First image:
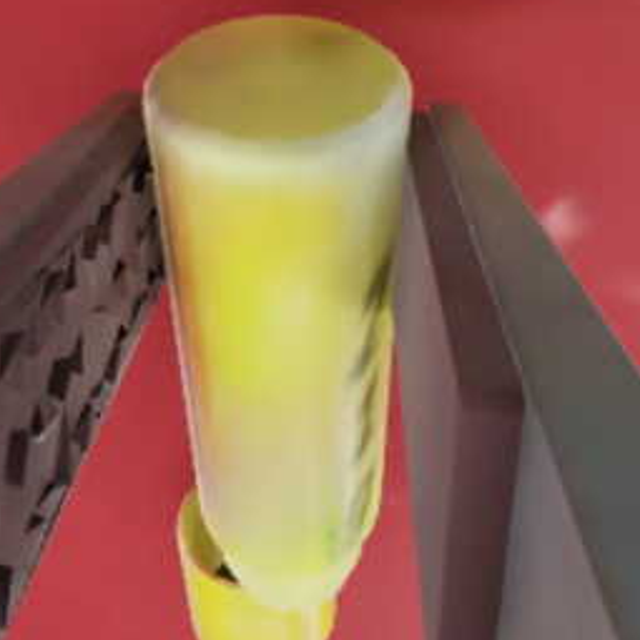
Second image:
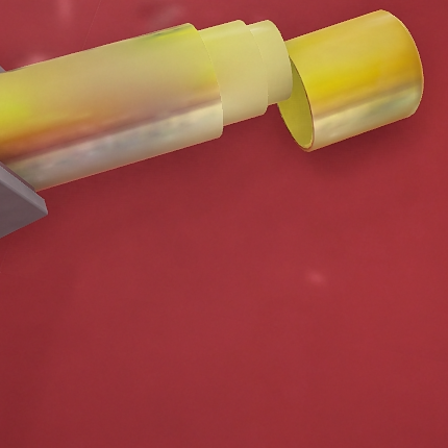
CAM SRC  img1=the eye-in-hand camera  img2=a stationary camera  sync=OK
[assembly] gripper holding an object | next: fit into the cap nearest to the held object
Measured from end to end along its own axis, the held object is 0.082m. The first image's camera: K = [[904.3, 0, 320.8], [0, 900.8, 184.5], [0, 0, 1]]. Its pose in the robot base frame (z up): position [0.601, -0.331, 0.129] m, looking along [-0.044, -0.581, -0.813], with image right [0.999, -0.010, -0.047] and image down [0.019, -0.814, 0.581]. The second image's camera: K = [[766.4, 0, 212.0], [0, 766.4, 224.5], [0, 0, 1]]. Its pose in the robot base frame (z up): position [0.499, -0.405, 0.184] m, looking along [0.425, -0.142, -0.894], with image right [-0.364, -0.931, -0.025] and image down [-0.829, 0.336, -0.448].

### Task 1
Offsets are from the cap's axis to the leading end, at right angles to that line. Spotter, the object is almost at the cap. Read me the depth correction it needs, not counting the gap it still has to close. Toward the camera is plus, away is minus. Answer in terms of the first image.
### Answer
-7.4 mm
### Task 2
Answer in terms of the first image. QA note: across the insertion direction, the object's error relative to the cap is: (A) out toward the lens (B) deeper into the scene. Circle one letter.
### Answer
A
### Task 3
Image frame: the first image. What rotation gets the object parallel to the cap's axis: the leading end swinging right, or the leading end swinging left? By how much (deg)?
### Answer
0°
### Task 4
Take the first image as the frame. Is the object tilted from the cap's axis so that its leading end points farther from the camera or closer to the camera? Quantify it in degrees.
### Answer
3° farther
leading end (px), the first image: [292, 554]
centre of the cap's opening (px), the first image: [256, 519]
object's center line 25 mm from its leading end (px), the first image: [289, 453]
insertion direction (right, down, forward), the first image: [0.01, 0.81, 0.58]
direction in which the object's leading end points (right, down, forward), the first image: [0.00, 0.78, 0.62]
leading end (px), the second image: [275, 60]
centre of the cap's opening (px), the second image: [291, 98]
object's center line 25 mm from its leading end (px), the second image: [163, 92]
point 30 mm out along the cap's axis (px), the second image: [160, 143]
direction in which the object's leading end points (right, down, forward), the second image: [0.94, -0.30, 0.18]
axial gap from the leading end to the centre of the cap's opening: 1.3 mm
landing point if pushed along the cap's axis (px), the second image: [281, 58]
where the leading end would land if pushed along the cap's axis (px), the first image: [292, 560]
